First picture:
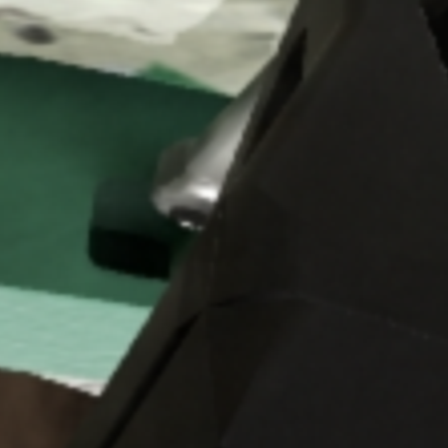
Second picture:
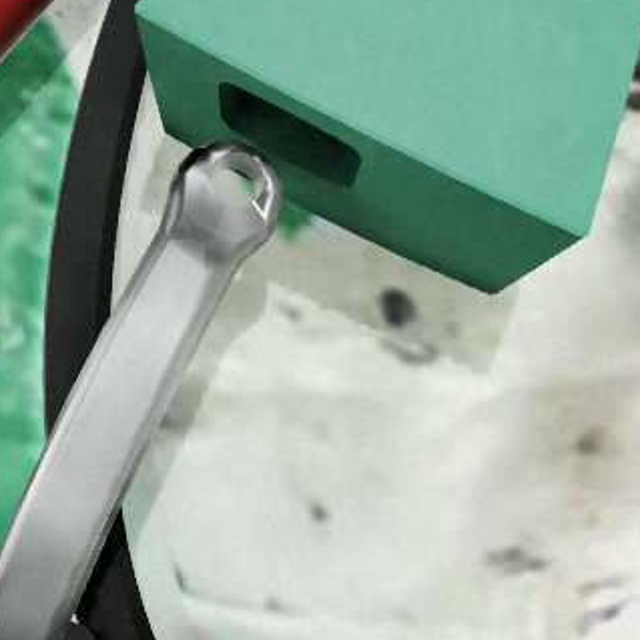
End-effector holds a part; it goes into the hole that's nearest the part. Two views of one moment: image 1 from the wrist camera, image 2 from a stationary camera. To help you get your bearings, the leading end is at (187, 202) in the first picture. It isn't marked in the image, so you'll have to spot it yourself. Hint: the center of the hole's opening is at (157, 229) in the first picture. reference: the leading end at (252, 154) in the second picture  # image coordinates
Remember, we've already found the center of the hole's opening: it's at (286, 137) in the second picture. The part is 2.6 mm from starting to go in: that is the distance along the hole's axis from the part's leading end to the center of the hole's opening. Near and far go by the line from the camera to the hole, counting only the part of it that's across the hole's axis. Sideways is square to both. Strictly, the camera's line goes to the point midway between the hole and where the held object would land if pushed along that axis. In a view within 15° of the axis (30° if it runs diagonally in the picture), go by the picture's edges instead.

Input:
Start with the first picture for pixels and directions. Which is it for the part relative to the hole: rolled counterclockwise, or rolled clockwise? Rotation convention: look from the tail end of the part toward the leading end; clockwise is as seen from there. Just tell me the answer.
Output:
Clockwise
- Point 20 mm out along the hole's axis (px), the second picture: (206, 278)
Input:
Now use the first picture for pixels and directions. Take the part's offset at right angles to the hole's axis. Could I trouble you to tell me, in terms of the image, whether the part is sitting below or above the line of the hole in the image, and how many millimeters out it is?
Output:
Above, 3.7 mm
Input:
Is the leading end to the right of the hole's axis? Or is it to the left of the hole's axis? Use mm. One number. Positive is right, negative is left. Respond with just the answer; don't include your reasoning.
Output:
3.5
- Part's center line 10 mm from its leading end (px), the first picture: (211, 178)
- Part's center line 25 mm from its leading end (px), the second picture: (155, 327)
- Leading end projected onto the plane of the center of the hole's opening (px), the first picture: (181, 207)
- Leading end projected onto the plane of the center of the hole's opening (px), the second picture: (262, 137)
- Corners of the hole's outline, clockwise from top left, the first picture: (97, 170), (225, 193), (217, 289), (84, 268)
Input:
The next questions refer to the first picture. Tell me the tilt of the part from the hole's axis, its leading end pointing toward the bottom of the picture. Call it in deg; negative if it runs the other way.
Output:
1
